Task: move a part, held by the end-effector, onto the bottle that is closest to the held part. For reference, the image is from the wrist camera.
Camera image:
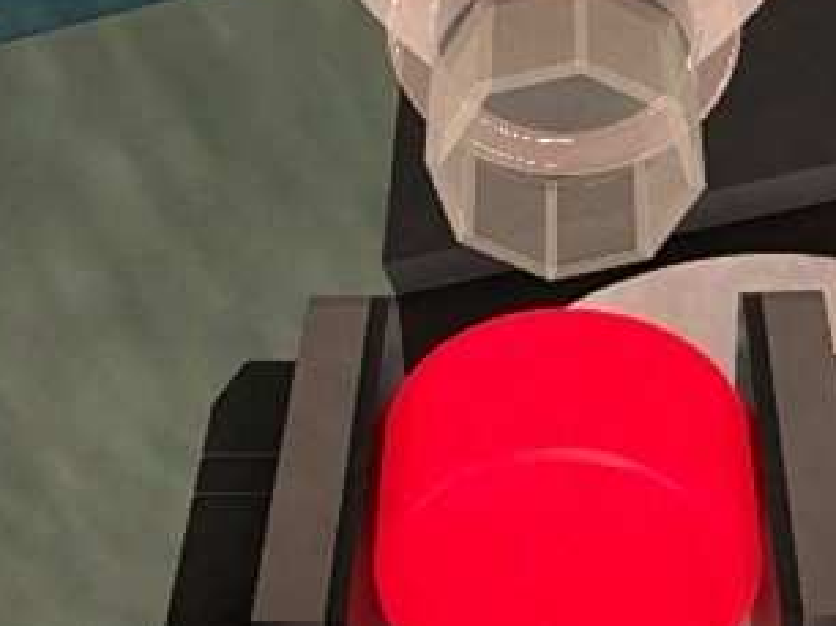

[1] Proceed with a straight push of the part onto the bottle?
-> Not yet. Shift the part 9.3 mm toward the viewer. Then push it straight on.

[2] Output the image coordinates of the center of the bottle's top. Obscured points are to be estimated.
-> [565, 173]

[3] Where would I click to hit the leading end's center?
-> [567, 435]

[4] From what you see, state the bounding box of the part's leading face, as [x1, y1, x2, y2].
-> [386, 298, 746, 558]

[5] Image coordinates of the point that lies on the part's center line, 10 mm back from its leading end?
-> [568, 525]

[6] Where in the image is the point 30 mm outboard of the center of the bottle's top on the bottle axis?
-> [564, 417]

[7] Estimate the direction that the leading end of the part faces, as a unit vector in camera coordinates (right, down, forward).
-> [-0.02, -0.66, 0.75]

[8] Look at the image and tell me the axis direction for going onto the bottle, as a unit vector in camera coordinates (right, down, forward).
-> [-0.02, -0.66, 0.75]

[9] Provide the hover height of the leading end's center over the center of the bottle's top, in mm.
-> 22.4

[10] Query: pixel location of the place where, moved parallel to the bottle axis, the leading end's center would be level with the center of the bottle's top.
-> [567, 257]
